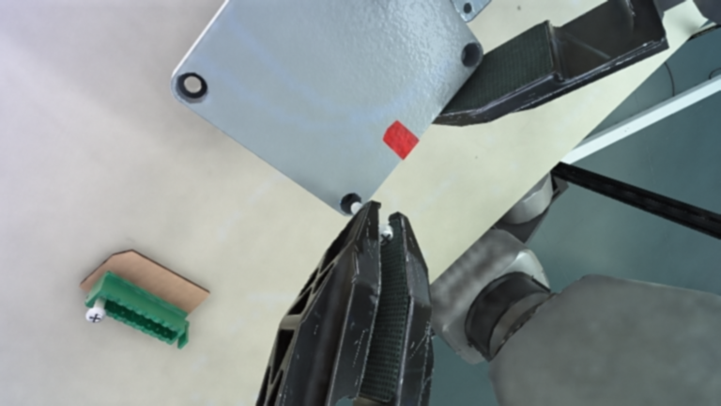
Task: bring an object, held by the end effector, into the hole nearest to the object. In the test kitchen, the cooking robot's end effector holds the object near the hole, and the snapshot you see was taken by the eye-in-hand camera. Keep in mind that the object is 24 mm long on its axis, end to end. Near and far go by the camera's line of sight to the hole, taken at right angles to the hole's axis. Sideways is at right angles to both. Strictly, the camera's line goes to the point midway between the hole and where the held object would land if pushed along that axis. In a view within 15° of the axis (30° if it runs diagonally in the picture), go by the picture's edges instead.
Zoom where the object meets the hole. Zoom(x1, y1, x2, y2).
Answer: zoom(320, 160, 420, 260)
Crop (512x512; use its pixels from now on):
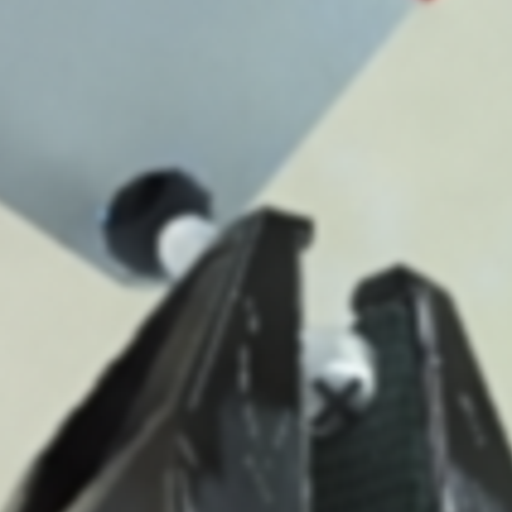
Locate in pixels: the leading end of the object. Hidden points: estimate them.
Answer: (183, 240)
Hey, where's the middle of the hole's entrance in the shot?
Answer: (158, 224)
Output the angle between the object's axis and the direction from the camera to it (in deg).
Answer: 32 deg
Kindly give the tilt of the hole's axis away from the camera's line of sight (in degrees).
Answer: 31 deg
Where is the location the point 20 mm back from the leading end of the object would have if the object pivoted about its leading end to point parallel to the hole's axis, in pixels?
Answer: (309, 368)
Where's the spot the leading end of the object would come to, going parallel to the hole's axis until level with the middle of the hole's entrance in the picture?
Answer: (149, 205)
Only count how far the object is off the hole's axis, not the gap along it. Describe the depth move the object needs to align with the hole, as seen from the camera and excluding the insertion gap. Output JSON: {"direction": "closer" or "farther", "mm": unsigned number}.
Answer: {"direction": "farther", "mm": 2}
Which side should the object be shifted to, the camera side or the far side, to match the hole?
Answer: The far side, 2 mm.
